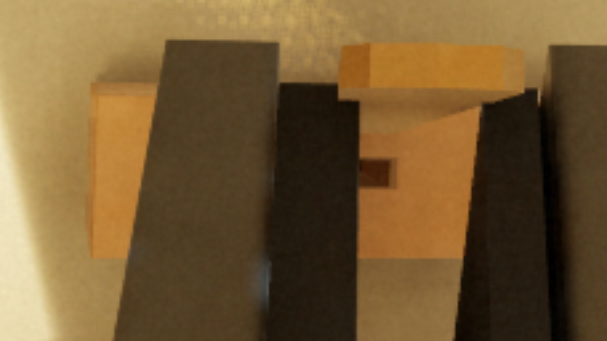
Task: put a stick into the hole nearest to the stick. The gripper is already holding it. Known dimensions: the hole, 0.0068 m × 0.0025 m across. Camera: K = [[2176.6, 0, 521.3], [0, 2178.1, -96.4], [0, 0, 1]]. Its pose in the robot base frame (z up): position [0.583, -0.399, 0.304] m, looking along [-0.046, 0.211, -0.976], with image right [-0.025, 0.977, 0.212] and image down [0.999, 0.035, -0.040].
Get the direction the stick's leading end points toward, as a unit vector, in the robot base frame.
[0.07, 0.12, -0.99]

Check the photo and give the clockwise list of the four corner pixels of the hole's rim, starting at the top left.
(317, 159), (390, 160), (389, 187), (316, 186)

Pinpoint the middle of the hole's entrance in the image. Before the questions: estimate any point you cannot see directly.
(353, 173)

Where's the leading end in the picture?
(359, 126)

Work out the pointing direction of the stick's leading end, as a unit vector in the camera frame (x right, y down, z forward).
[-0.09, 0.11, 0.99]

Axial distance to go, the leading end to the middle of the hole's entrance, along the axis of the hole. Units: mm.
Hard to tell from nearly end-on: about 0 to 13 mm. A look from the side would settle it.

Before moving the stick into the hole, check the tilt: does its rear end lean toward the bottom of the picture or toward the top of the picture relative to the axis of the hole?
up

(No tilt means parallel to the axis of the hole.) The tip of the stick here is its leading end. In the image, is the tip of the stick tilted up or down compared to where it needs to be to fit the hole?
down

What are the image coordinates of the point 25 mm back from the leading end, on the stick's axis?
(364, 122)

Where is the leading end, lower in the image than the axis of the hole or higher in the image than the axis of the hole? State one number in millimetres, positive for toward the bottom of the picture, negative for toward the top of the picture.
-4.4

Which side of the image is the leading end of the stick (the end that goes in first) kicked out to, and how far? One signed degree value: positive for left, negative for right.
-7°

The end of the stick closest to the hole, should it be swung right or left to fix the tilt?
It should be swung left.

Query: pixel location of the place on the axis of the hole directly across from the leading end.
(356, 175)

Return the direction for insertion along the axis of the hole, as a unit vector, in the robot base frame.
[0.00, 0.00, -1.00]
